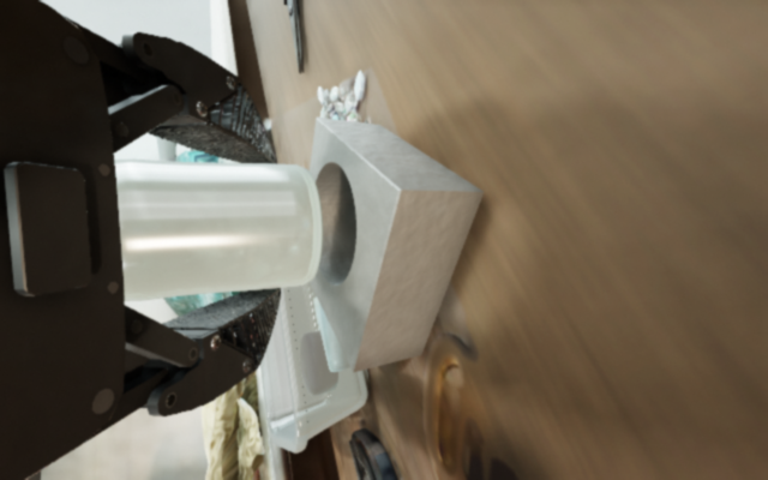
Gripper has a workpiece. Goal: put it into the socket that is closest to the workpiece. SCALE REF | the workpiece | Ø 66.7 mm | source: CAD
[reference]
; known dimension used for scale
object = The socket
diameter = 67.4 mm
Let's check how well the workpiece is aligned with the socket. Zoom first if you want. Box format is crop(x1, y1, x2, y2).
crop(100, 90, 440, 430)
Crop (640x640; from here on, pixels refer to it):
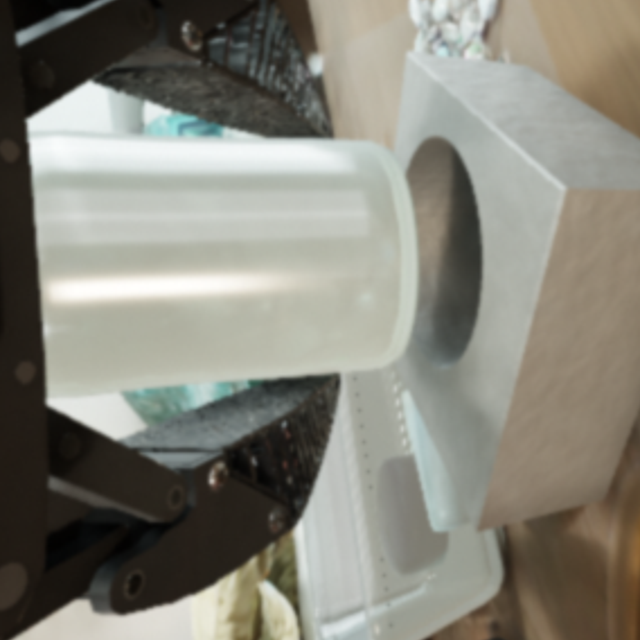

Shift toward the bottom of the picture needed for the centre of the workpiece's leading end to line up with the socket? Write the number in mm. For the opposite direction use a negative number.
0

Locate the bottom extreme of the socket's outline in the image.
x=437, y=367

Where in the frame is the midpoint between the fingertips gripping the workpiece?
x=330, y=257

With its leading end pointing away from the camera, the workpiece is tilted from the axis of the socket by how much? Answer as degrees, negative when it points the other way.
-4

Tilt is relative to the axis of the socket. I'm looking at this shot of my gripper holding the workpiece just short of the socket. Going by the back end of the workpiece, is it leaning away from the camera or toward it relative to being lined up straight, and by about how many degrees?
Away from the camera, 4°

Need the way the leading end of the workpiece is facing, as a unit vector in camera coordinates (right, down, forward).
[0.90, -0.05, 0.43]

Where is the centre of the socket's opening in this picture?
x=433, y=253

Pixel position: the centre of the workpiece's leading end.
x=394, y=255

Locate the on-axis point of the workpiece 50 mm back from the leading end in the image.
x=209, y=260

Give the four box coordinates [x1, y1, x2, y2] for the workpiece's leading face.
[372, 153, 422, 355]

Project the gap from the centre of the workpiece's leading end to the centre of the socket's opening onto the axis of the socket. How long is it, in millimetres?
9 mm

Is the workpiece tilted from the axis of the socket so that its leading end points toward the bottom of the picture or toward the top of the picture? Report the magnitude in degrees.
0°

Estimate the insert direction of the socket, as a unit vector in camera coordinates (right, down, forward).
[0.87, -0.05, 0.49]

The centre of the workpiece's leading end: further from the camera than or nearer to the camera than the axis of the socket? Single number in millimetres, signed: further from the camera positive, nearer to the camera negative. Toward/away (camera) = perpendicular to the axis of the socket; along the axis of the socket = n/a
10

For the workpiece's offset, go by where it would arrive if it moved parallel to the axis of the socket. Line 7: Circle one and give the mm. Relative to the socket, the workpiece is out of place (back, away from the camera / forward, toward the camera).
Back, away from the camera, 10 mm

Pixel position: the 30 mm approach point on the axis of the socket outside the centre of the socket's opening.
x=329, y=256

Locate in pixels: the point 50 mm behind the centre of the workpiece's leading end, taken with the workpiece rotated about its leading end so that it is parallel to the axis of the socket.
x=209, y=261
